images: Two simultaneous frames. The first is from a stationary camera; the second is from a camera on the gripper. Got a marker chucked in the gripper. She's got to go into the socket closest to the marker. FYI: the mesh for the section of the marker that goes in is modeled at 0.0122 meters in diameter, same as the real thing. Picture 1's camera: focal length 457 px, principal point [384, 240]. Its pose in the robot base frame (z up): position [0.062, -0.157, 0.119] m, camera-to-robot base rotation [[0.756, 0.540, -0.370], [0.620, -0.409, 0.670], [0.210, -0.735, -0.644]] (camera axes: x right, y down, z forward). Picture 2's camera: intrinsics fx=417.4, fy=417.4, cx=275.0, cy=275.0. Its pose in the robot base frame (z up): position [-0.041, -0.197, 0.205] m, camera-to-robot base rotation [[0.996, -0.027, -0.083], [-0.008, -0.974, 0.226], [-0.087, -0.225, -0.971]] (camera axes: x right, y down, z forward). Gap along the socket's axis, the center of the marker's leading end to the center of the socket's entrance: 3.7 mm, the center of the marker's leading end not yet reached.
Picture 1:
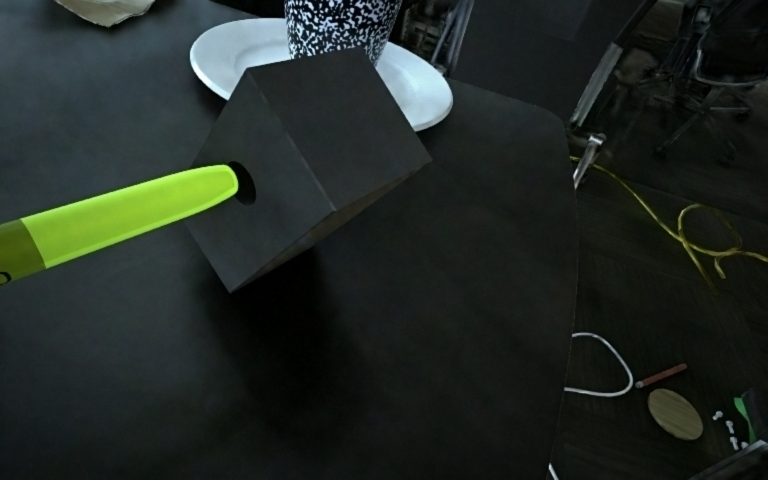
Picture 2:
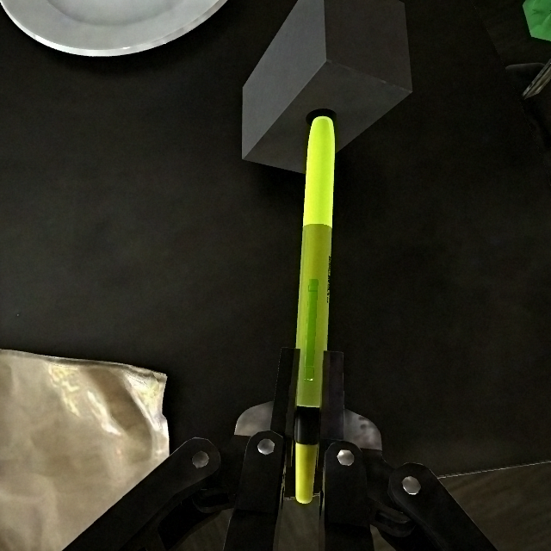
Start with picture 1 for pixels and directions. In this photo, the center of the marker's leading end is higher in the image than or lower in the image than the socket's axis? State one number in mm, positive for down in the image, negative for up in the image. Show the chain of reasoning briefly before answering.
Leading end at [231, 178], socket at [240, 184]
Gap along the axis ≈ 3.7 mm
Pushed straight in, it lands at [241, 174]
Its miss has a component of 8.2 px up in the image
Scale that way ≈ 3.35 px/mm
Offset = 8.2 / 3.35 = 2.4 mm
=> -2.4
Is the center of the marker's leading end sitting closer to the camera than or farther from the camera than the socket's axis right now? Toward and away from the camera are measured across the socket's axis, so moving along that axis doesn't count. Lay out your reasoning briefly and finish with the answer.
Picture 1: leading end at [231, 178], socket at [240, 184]
Picture 2: leading end at [322, 120], socket at [321, 118]
Let g be the gap along the axis, d the offset away from picture 1's camera, and s the offset downward in picture 1
s ≈ -2.5 mm
In picture 1 it looks 1.8 mm out along the axis: 0.87 g + 0.5 d = 1.8
In picture 2 it looks 0.5 mm across the axis (right is positive): -0.77 d + 0.64 s = 0.5
Solving: g = 3.6 mm, d = -2.7 mm
=> closer
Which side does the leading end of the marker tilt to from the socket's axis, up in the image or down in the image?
down
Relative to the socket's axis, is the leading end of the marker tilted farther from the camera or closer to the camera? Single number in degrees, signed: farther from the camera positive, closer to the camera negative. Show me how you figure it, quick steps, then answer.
If it were straight, the marker would be seen about 61° from end-on
It's seen about 65° from end-on
Its back end leans 65 - 61 = 4° farther from the camera, so its leading end points closer to the camera
=> -4
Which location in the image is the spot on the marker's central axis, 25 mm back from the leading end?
[147, 206]
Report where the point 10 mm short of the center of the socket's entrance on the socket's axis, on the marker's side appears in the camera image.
[212, 195]
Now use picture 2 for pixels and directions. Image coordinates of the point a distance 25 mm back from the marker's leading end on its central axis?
[320, 171]
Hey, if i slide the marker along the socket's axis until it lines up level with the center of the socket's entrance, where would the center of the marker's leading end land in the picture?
[322, 113]
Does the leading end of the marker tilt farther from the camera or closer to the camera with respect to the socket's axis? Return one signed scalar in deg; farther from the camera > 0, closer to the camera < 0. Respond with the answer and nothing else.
-1
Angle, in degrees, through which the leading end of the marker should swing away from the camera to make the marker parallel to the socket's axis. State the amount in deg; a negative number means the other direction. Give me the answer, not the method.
1
